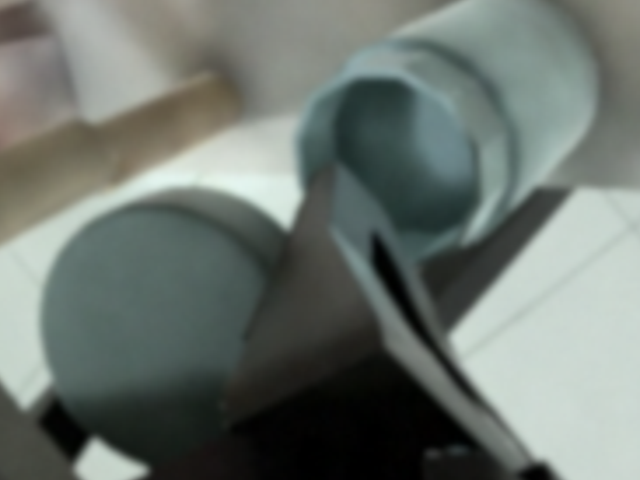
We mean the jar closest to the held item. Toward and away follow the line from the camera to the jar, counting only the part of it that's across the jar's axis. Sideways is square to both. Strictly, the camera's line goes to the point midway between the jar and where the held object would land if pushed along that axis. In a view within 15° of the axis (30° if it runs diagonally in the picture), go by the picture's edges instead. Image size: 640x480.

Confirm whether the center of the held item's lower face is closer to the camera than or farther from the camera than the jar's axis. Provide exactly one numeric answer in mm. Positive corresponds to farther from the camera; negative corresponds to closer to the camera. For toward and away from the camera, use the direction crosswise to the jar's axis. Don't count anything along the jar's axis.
21.5
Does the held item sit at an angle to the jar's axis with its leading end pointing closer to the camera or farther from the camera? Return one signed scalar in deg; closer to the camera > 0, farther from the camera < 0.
-16
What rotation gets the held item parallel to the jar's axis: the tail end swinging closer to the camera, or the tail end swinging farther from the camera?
farther
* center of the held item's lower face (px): [201, 314]
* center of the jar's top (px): [384, 170]
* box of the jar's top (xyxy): [293, 66, 483, 267]
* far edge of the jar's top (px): [315, 220]
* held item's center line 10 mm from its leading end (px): [176, 334]
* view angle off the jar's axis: 32°
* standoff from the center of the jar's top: 34.3 mm
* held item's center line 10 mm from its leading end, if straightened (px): [164, 342]
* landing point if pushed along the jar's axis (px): [308, 236]
